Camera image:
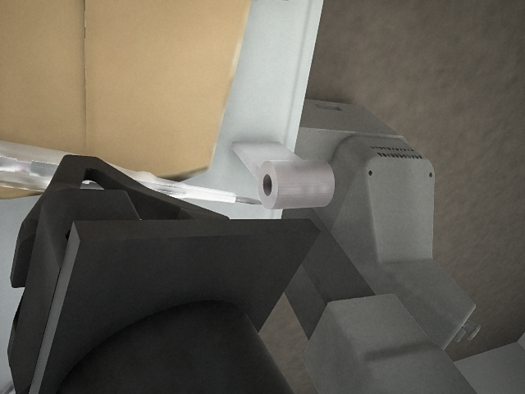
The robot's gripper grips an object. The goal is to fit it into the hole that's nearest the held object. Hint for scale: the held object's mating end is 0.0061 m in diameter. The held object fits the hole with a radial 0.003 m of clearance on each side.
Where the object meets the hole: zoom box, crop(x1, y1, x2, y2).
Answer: crop(190, 170, 300, 280)
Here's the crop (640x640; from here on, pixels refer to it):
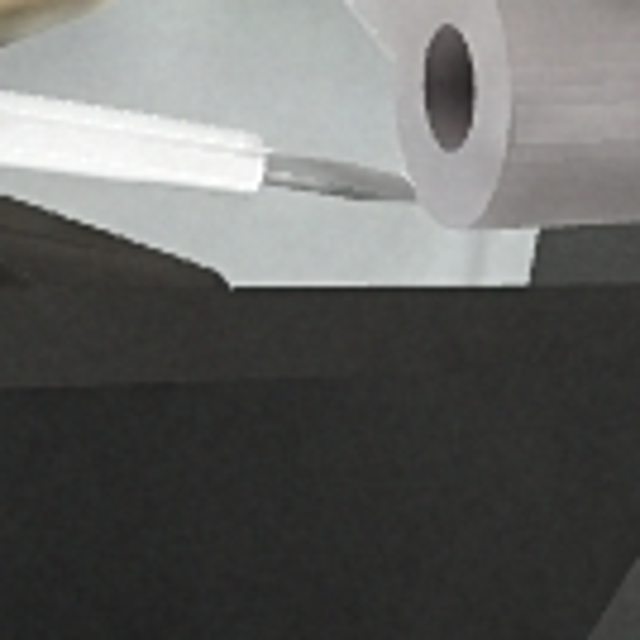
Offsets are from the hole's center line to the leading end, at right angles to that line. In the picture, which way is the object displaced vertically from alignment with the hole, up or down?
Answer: Down
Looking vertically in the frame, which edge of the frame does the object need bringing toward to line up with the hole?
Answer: The top edge
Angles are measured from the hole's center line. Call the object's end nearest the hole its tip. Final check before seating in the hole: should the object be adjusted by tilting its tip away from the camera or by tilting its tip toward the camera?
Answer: It should be adjusted by tilting its tip 6.7° toward the camera.
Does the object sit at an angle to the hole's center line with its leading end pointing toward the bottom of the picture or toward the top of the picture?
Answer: Down
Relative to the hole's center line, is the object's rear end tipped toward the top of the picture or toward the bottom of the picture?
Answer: Up
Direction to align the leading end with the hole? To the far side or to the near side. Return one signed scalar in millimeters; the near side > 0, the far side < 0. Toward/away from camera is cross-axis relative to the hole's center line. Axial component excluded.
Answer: -0.2
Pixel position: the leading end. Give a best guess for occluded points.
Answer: (410, 189)
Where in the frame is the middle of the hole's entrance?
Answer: (448, 88)
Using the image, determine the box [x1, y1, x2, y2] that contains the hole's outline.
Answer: [422, 24, 475, 152]
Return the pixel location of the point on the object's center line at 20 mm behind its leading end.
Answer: (217, 160)
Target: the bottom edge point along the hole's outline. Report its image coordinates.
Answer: (451, 152)
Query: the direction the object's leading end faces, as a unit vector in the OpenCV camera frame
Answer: [0.86, 0.13, 0.49]
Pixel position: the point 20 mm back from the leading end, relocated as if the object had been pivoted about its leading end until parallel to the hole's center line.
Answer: (206, 200)
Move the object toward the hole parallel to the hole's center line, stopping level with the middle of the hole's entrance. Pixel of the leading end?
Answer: (453, 187)
